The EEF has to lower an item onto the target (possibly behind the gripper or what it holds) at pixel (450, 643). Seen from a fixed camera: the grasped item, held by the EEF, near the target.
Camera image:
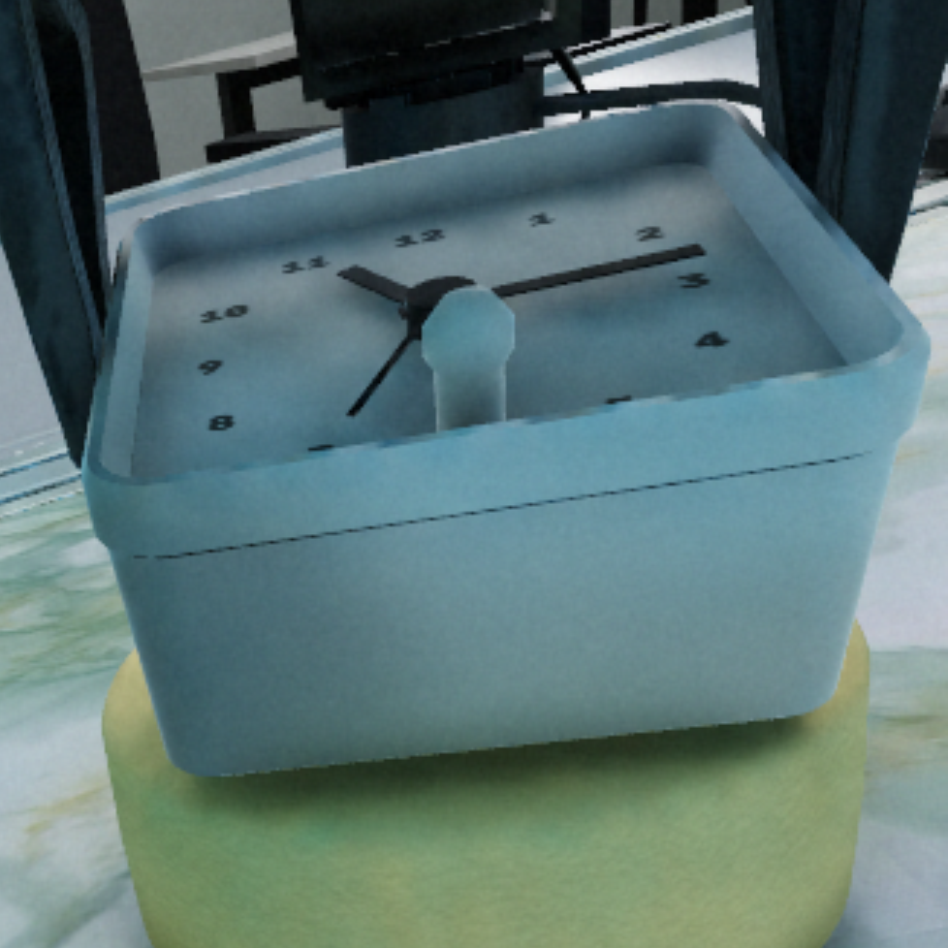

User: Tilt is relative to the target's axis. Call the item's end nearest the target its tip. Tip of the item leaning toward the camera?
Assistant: No
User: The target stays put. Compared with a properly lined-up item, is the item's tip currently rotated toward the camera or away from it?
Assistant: The tip is rotated 12° away from the camera.
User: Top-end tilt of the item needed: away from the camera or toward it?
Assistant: The top end needs tilting 12° away from the camera.
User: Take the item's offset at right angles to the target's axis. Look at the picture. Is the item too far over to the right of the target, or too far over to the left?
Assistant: right
